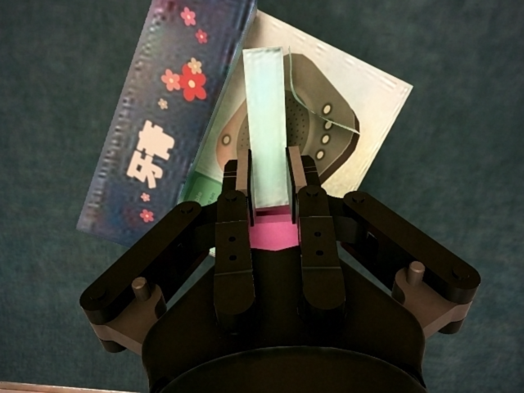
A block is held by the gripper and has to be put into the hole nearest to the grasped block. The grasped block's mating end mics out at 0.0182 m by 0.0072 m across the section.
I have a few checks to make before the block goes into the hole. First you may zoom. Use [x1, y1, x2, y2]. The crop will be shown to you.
[190, 70, 370, 250]
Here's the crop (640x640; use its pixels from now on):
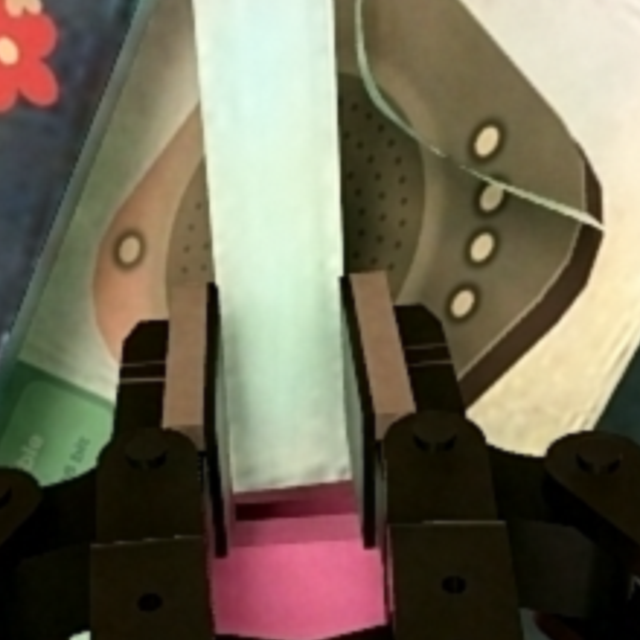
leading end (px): [290, 480]
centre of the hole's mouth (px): [296, 508]
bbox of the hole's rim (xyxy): [234, 495, 361, 521]
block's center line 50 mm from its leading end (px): [268, 150]
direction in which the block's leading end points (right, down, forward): [0.07, 0.93, 0.37]
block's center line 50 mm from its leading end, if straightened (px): [270, 146]
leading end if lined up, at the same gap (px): [294, 466]
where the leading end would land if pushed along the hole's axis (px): [293, 523]
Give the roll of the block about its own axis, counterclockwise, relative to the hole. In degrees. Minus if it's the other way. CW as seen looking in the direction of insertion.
1
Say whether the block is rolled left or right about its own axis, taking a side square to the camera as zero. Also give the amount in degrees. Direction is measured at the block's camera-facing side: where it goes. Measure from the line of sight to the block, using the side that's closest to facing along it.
right, 2 degrees
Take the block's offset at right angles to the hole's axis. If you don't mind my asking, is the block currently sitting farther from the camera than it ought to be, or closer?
closer
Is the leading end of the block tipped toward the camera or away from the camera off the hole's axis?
away
